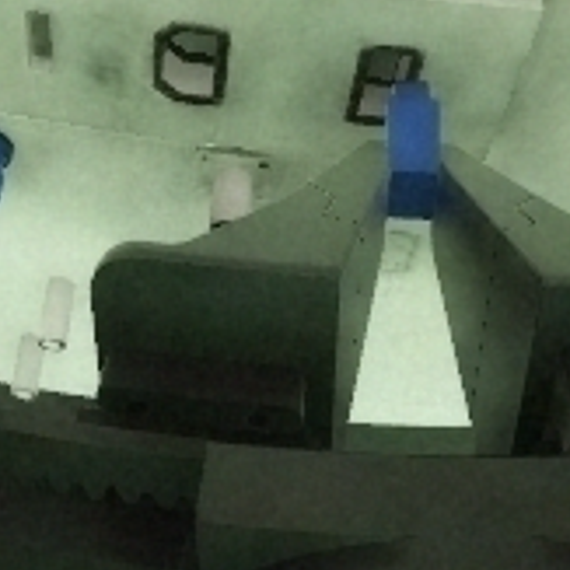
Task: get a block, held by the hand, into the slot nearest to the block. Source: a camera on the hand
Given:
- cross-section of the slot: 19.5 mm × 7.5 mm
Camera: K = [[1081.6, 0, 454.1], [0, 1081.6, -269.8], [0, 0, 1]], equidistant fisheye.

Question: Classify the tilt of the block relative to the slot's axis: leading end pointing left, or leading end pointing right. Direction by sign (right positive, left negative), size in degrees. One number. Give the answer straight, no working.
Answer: 0
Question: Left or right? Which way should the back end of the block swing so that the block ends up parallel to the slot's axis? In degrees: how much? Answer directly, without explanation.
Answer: 0 deg
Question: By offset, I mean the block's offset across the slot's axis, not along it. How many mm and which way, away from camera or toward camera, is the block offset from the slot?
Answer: 6 mm away from the camera.
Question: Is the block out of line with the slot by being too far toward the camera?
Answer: No
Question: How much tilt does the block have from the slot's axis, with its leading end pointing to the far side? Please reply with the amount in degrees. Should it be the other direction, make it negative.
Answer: 23
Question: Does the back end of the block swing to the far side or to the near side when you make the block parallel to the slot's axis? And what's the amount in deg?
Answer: far side, 23 deg
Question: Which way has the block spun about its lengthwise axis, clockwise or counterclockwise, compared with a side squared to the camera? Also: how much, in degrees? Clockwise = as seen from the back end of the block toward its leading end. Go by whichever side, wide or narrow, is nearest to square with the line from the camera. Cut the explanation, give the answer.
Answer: clockwise, 7 deg
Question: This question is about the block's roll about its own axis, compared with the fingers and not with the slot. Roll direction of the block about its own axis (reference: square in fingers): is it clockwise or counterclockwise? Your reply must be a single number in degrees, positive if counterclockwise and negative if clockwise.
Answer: 0
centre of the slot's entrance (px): (383, 87)
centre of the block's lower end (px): (407, 122)
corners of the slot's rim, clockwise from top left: (372, 52), (413, 56), (394, 120), (356, 117)
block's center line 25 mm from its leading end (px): (411, 190)
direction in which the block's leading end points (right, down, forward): [-0.07, -0.13, 0.99]
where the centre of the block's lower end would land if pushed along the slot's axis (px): (406, 104)
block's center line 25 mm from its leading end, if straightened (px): (414, 231)
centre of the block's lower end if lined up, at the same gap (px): (384, 105)
